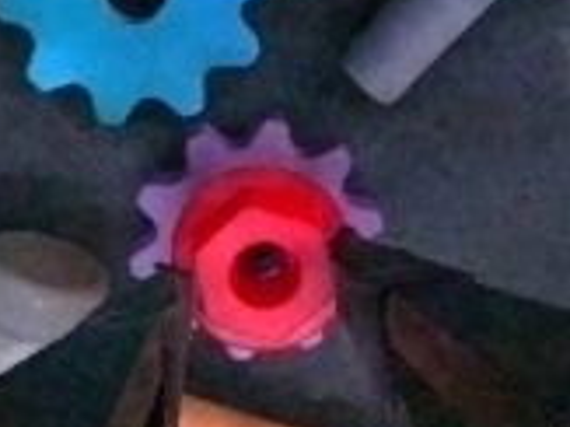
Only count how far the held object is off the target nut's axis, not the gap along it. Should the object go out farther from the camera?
Yes

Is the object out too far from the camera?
No
